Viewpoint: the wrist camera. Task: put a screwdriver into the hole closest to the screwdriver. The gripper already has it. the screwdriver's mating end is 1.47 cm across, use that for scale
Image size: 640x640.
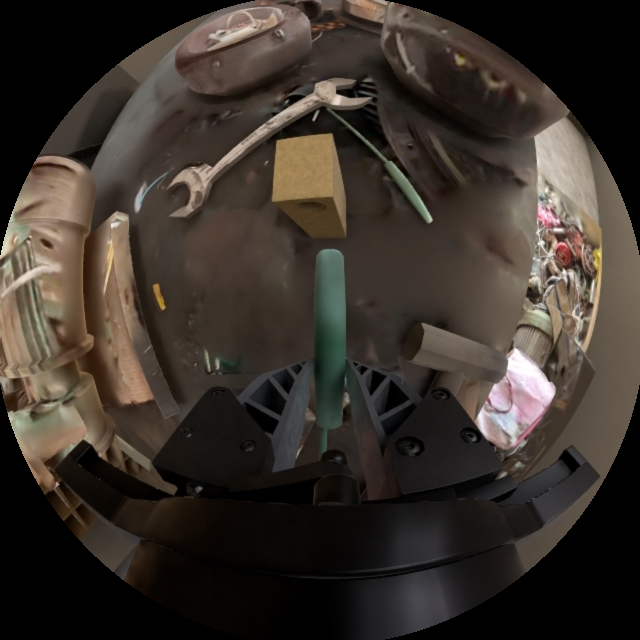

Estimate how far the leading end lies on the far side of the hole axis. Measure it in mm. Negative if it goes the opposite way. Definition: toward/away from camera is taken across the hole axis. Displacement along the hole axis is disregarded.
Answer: 4
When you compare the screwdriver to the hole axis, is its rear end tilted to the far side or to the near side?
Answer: Near side
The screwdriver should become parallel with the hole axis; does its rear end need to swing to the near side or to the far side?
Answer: Far side
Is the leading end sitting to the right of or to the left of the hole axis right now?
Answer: Right
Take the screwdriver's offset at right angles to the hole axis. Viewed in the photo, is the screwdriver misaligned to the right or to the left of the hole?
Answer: Right
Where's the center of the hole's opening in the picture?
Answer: (310, 207)
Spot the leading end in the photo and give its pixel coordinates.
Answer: (329, 250)
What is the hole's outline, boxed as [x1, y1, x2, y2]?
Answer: [293, 201, 326, 212]
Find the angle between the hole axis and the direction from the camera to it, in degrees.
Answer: 70
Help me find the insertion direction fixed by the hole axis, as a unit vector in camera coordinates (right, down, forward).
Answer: [0.01, -0.99, -0.15]
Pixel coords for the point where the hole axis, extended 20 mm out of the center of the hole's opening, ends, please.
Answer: (309, 244)
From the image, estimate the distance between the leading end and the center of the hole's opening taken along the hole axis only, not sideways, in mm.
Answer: 22
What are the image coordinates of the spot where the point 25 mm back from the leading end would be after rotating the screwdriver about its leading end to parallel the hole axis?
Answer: (329, 298)
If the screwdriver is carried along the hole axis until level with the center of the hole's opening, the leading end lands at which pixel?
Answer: (329, 210)
